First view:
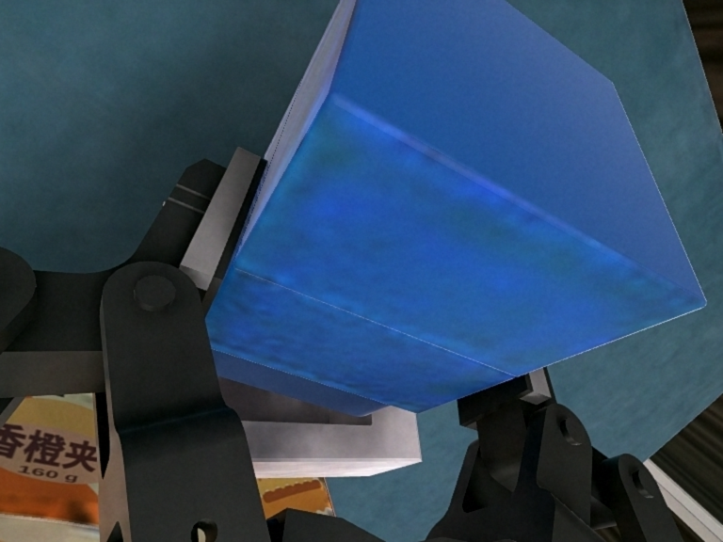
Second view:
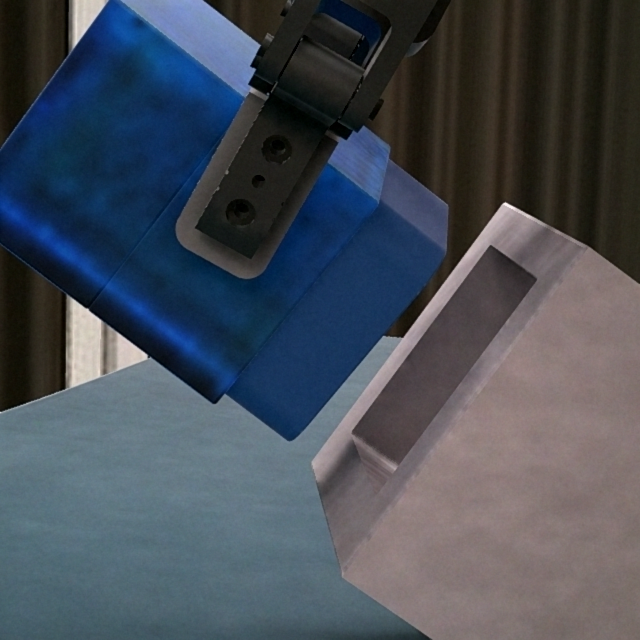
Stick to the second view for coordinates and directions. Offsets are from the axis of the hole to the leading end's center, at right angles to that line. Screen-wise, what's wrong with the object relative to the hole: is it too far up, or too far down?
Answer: It's too far down on the screen.
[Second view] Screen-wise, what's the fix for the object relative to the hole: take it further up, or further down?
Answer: Take it further up on the screen.
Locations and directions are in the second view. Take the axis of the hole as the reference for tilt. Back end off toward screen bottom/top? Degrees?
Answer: Toward screen top, 1.7°
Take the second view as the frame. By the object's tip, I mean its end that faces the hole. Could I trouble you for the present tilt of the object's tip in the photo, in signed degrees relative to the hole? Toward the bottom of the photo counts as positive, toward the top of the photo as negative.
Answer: +1.7°
